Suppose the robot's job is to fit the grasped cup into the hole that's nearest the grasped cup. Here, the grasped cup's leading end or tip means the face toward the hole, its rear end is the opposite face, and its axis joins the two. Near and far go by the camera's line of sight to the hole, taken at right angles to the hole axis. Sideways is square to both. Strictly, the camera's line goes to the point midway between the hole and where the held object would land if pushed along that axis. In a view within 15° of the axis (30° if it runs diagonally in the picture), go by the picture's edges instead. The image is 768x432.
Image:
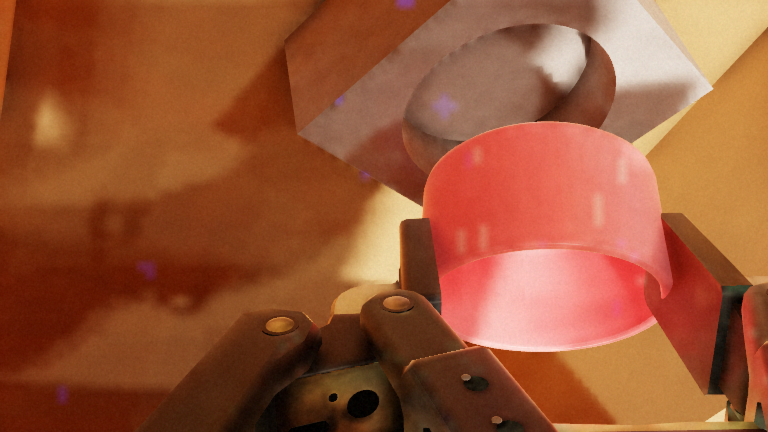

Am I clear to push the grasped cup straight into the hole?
No. Tilt the grasped cup's rear end 15° right and 2° towards the camera, pivoting on its leading end. Then guide it straight in.
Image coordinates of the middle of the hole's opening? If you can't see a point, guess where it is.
(509, 114)
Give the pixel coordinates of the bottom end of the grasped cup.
(536, 184)
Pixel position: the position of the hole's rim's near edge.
(478, 36)
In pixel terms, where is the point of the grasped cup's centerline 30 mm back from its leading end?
(542, 301)
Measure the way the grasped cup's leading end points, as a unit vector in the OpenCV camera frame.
[0.06, -0.85, 0.52]
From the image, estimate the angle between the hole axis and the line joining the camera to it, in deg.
47°
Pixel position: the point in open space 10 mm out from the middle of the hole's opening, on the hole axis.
(520, 141)
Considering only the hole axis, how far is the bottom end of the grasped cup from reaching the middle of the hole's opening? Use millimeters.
24.1 mm
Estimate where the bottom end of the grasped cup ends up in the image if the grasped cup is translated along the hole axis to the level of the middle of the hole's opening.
(508, 114)
